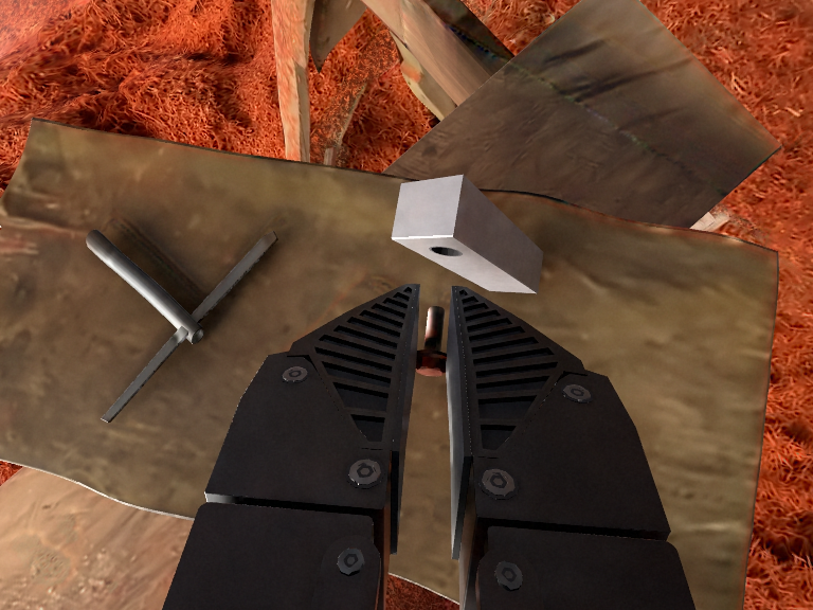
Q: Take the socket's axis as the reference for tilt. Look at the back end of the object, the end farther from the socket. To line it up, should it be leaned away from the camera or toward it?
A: Away

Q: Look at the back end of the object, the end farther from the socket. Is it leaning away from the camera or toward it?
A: Toward it

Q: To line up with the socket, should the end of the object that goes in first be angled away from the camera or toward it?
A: toward

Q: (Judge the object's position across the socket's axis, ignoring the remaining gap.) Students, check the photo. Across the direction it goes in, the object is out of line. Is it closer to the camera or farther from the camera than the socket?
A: Farther

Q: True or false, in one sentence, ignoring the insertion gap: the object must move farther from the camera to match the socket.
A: False, it must not move farther from the camera.

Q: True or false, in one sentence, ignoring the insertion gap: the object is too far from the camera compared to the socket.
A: True, it is too far from the camera.

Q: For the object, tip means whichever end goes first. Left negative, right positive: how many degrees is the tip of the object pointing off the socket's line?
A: -4°

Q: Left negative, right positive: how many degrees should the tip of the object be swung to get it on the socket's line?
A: 4°

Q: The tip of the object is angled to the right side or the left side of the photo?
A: It is angled to the left side.
